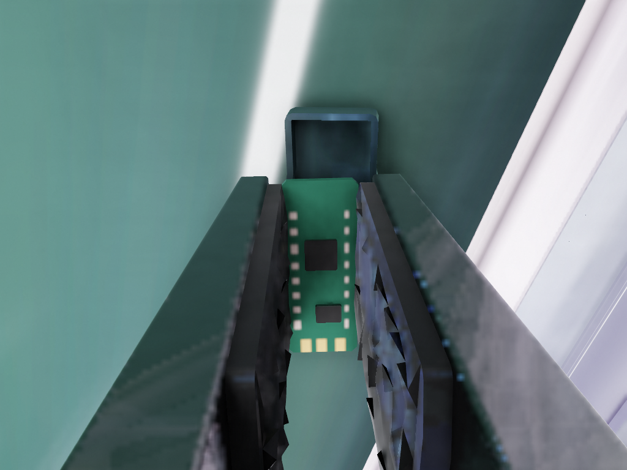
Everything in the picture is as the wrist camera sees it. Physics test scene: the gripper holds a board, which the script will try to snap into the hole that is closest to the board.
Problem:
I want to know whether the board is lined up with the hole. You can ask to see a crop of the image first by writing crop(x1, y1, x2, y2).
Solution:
crop(180, 50, 520, 390)
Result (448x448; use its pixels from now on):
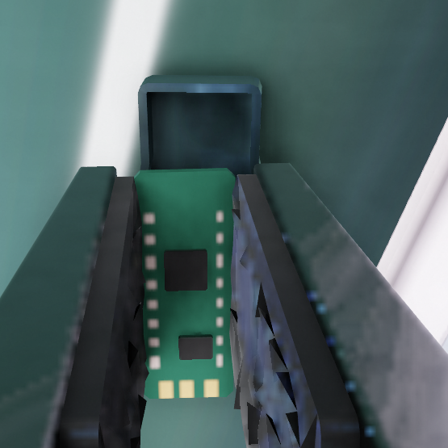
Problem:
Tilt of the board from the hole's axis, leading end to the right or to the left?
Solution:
Left
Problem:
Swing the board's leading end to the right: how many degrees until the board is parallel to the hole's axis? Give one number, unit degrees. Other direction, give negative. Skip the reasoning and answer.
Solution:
7
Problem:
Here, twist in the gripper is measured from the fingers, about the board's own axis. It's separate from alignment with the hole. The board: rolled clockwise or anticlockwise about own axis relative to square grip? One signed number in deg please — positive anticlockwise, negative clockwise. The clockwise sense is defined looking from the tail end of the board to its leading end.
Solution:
0
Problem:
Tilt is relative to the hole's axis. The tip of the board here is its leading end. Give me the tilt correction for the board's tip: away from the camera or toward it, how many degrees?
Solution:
Toward the camera, 8°
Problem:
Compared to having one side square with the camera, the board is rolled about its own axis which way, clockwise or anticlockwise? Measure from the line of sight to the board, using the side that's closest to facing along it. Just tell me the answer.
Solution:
Clockwise
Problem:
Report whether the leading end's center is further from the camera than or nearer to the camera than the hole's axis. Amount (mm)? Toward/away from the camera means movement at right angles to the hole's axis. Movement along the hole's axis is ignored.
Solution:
3 mm further
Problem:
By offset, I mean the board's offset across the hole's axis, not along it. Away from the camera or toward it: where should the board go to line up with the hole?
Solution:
Toward it
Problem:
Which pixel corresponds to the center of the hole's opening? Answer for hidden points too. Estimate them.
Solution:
(199, 207)
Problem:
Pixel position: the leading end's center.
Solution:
(185, 288)
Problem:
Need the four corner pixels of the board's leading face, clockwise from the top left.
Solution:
(132, 170), (234, 167), (232, 390), (143, 393)
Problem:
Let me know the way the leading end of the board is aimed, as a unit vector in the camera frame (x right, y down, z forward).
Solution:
[-0.01, -0.38, 0.93]
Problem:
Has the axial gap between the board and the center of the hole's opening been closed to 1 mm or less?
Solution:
No
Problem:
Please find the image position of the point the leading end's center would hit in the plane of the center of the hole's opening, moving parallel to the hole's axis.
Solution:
(199, 230)
